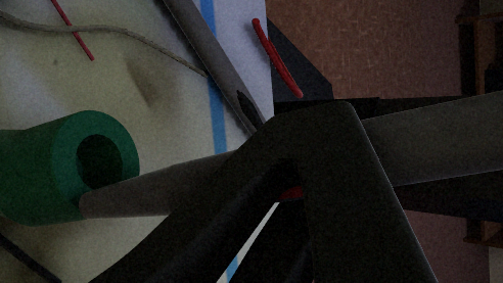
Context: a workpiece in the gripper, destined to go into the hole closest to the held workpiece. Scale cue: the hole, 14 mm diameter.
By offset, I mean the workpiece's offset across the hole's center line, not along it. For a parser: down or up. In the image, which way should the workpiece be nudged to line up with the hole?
up
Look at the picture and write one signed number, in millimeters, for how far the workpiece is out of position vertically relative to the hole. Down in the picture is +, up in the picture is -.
+9 mm
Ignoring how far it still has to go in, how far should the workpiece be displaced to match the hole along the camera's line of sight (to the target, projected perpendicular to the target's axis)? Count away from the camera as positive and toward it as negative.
+11 mm
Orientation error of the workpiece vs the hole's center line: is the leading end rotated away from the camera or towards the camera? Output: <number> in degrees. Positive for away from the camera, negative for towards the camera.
-3.4
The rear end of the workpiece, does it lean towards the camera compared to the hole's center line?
no
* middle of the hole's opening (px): [100, 162]
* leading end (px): [88, 205]
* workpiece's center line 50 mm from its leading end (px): [297, 168]
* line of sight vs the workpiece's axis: 42.1°
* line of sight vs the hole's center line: 40.8°
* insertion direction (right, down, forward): [-0.85, 0.19, 0.50]
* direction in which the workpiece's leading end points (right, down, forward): [-0.87, 0.19, 0.45]
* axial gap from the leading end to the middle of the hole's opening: 6 mm
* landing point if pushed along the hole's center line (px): [70, 209]
